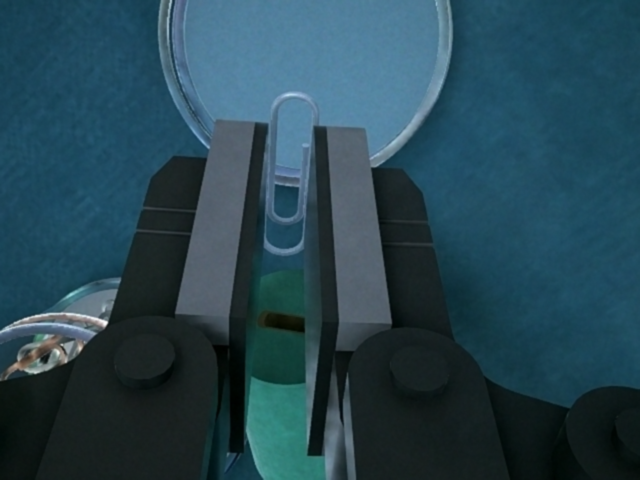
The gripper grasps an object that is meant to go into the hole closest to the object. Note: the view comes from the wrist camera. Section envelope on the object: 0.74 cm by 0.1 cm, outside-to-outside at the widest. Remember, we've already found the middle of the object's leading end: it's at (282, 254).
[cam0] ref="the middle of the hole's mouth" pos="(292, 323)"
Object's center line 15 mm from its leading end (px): (287, 174)
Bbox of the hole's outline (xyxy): [262, 312, 322, 334]
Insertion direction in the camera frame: [0.07, 0.68, 0.73]
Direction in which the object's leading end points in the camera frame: [-0.07, 0.75, 0.65]
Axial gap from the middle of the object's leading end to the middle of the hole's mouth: 12 mm
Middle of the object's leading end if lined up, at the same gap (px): (285, 275)
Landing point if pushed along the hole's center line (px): (290, 302)
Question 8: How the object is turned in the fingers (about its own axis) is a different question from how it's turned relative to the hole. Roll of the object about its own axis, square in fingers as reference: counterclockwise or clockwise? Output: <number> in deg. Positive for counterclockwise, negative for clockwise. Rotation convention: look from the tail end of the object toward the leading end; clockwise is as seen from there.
-0.9
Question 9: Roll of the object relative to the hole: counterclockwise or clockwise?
Counterclockwise
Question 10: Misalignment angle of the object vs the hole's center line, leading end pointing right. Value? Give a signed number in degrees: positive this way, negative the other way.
-8.9
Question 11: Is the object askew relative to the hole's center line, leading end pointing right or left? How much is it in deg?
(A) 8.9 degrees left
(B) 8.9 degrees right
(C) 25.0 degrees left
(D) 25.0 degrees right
A
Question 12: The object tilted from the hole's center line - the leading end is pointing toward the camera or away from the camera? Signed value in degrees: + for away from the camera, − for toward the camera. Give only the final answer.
-5.2
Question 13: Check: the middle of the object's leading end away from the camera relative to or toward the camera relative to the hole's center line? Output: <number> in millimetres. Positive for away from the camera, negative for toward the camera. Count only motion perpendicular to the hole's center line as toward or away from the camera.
4
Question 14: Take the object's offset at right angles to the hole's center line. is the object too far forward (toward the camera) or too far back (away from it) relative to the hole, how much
too far back, 4 mm
